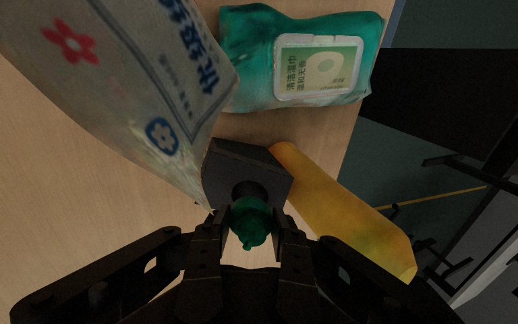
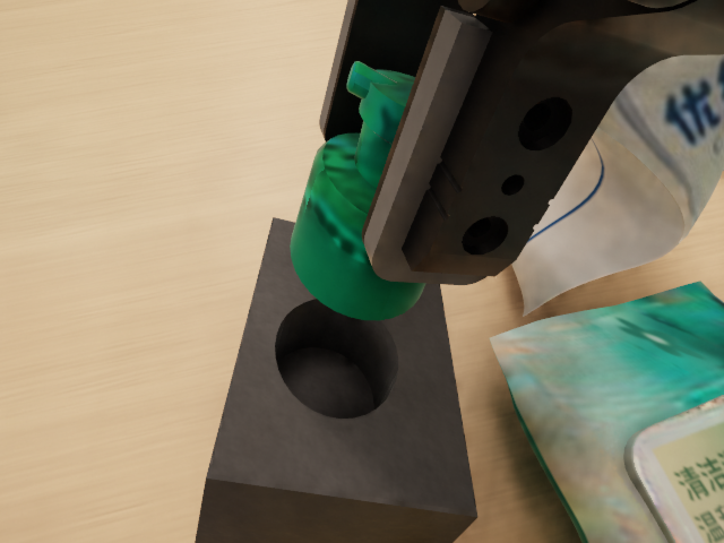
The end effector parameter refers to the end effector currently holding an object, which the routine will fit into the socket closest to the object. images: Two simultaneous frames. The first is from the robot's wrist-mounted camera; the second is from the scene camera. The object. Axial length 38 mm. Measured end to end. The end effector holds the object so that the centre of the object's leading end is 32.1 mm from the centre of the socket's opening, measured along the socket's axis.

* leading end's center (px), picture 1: [251, 212]
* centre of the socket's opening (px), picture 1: [250, 196]
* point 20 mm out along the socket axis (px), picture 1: [250, 203]
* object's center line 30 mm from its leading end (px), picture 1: [251, 230]
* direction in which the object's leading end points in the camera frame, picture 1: [-0.05, -0.15, 0.99]
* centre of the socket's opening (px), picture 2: [338, 351]
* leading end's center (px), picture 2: [359, 258]
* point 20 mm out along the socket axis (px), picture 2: [360, 296]
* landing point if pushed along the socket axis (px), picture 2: [324, 355]
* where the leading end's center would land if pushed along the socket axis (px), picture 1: [251, 200]
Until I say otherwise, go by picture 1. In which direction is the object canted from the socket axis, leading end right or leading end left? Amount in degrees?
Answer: right, 0.3°
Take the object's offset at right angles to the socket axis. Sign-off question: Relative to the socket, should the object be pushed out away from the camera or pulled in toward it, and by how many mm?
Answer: In toward the camera, 4.1 mm
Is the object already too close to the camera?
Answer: No
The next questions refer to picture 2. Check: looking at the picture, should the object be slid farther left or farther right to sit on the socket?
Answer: Farther right
